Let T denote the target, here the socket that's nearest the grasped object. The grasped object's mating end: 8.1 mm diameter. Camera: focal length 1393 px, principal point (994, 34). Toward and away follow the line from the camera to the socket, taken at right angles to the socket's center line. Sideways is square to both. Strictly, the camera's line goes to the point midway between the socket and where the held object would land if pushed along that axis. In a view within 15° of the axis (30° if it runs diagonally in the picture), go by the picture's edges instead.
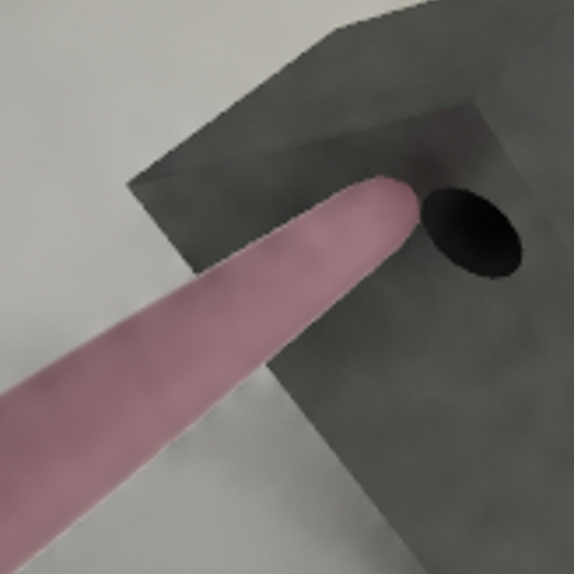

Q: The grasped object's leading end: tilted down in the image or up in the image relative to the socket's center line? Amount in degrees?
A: 7° down
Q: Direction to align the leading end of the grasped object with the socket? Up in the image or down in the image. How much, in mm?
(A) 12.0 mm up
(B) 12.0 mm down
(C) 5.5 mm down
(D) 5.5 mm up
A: C
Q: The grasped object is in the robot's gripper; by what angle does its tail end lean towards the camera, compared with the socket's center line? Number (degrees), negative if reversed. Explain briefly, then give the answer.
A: If it were straight, the grasped object would be seen about 55° from end-on
It's seen about 63° from end-on
Its tail end leans 63 - 55 = 8° away from the camera, so its leading end points towards the camera
Answer: -8
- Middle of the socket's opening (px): (471, 233)
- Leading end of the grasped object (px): (406, 194)
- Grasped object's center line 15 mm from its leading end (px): (231, 319)
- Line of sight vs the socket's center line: 54°
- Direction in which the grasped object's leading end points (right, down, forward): [0.47, -0.47, 0.75]
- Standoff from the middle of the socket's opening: 1.2 mm
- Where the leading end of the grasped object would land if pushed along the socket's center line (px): (416, 185)
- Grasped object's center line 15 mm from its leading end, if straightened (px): (262, 329)
